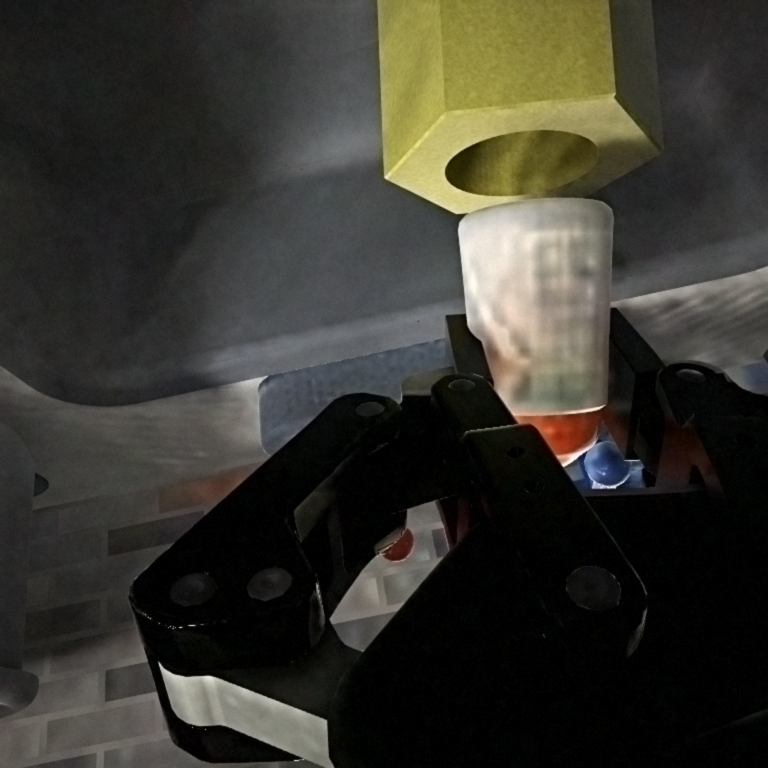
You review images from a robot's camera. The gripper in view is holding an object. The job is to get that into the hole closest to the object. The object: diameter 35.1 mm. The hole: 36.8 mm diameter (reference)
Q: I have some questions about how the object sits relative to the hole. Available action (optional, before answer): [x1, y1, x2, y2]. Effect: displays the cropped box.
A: [280, 0, 750, 470]
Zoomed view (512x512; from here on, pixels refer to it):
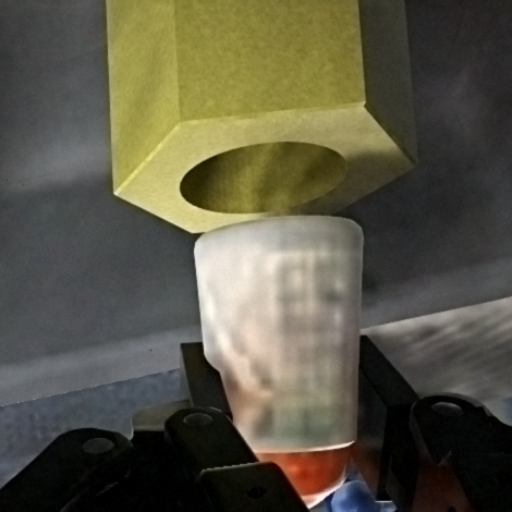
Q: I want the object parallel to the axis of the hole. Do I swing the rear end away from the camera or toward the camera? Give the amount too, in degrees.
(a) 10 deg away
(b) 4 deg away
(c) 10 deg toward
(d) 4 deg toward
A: c
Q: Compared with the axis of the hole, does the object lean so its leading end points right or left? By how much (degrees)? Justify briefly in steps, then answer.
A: Leading end at (276, 230)
50 mm back along its center line: (283, 462)
If it were straight, that would be at (290, 464)
The difference has a component of 6.8 px left
At about 4.84 px/mm, that's 6.8 / 4.84 = 1.4 mm
Its rear end leans asin(1.4 / 50) = 2° that way, so its leading end points right
Final answer: right, 2 deg
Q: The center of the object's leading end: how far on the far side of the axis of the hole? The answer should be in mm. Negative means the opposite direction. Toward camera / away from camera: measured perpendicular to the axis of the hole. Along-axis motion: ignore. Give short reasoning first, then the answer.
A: Leading end at (276, 230), hole at (261, 181)
Gap along the axis ≈ 13.7 mm
Pushed straight in, it lands at (272, 169)
Its miss has a component of 11.3 px toward the camera
Scale that way ≈ 1.92 px/mm
Offset = 11.3 / 1.92 = 5.9 mm
Final answer: -5.9
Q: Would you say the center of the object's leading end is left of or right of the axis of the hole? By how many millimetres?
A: right, 2.4 mm
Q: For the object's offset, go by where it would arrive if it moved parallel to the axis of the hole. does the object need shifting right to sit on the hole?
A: no
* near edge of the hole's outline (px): (258, 143)
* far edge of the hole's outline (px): (264, 212)
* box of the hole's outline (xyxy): [179, 141, 347, 213]
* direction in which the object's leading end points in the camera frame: [-0.05, -1.00, -0.07]
